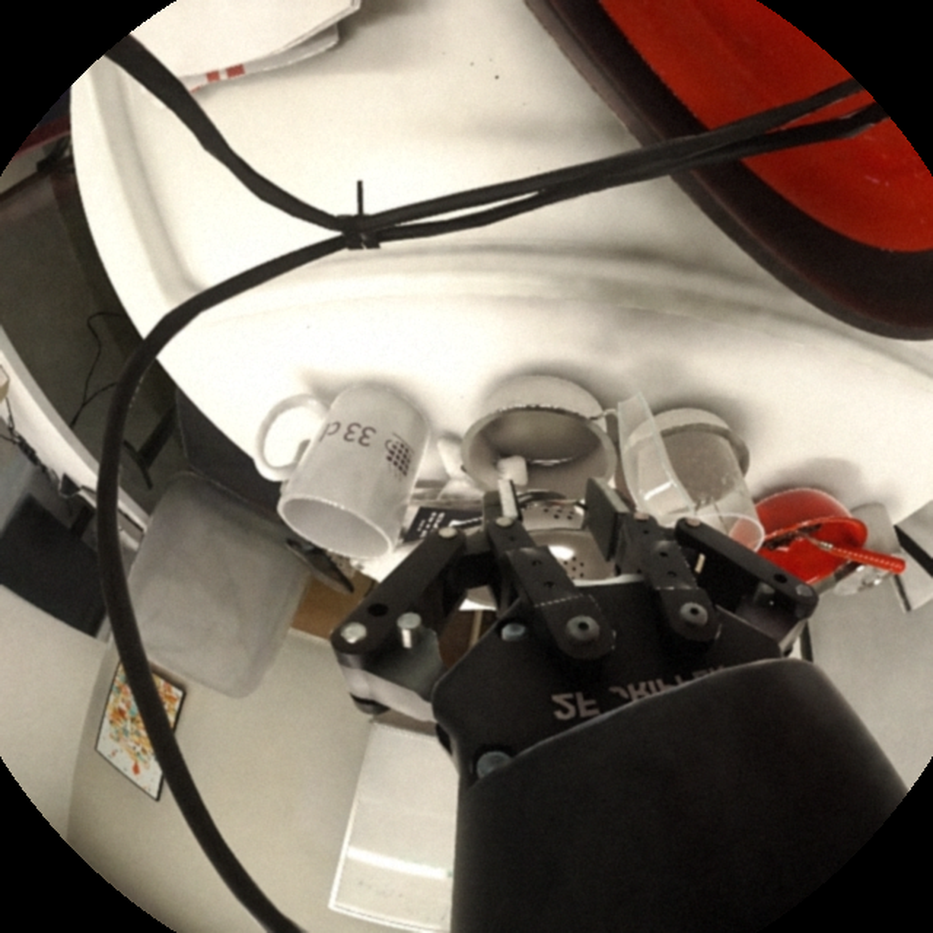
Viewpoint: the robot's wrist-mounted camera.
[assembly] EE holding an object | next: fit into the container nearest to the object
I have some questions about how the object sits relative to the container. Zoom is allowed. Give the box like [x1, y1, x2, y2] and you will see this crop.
[350, 330, 640, 620]
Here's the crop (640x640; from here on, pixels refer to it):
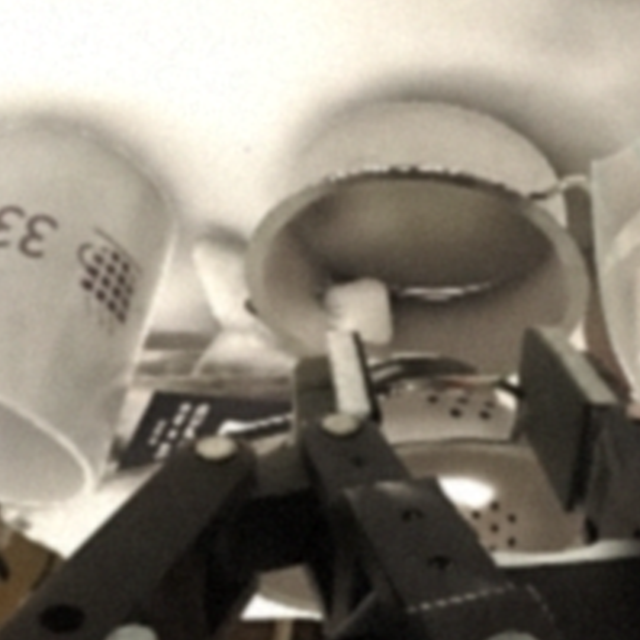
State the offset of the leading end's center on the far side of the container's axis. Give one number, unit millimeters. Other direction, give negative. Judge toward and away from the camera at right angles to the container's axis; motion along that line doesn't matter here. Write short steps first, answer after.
Leading end at [399, 416], container at [414, 296]
Gap along the axis ≈ 32.8 mm
Pushed straight in, it lands at [408, 323]
Its miss has a component of 27.0 px farther from the camera
Scale that way ≈ 2.1 px/mm
Offset = 27.0 / 2.1 = 12.9 mm
Answer: 12.9
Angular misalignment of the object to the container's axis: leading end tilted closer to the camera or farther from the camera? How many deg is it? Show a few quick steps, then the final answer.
If it were straight, the object would be seen about 59° from end-on
It's seen about 56° from end-on
Its tail end leans 59 - 56 = 3° closer to the camera, so its leading end points farther from the camera
Answer: 3° farther
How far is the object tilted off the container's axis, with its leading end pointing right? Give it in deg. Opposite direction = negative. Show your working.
Leading end at [399, 416]
10 mm back along its center line: [402, 447]
If it were straight, that would be at [395, 448]
The difference has a component of 6.9 px right
At about 3.67 px/mm, that's 6.9 / 3.67 = 1.9 mm
Its tail end leans asin(1.9 / 10) = 11° that way, so its leading end points left
Answer: -11
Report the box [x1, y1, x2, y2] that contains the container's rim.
[260, 182, 571, 383]
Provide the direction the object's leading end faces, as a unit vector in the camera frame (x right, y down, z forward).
[0.00, -0.74, 0.67]
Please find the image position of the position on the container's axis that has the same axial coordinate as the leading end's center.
[405, 392]
